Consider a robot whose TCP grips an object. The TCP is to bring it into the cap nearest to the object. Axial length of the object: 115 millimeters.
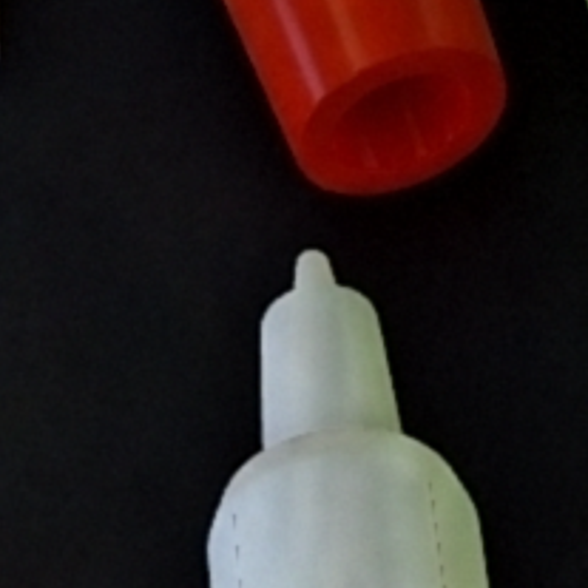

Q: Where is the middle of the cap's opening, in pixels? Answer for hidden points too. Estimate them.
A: (402, 124)

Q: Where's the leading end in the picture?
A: (311, 258)

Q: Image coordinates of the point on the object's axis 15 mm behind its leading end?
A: (330, 421)

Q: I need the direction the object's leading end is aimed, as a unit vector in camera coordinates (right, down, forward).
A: [-0.10, -0.87, 0.49]

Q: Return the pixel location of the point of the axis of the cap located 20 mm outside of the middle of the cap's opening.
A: (491, 354)

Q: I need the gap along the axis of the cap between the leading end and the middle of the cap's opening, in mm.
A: 10

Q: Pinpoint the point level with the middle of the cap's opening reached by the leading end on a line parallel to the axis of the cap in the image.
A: (270, 146)

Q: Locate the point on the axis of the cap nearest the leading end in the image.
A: (445, 235)

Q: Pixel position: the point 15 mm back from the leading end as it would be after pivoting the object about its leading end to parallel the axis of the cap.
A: (378, 437)

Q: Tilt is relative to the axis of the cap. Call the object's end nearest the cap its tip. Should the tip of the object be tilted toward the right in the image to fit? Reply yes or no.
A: no

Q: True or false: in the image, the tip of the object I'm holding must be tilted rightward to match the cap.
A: False

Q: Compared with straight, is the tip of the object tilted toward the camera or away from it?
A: The tip is tilted 13° away from the camera.

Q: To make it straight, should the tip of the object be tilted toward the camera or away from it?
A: The tip should be tilted 13° toward the camera.

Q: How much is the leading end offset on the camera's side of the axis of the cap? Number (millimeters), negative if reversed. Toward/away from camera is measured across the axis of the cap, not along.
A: 4

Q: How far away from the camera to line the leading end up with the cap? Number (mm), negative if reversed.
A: 4

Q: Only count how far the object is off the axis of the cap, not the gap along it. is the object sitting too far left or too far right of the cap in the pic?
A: too far left

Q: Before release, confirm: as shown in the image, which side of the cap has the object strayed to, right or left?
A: Left

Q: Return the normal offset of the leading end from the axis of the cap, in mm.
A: 10
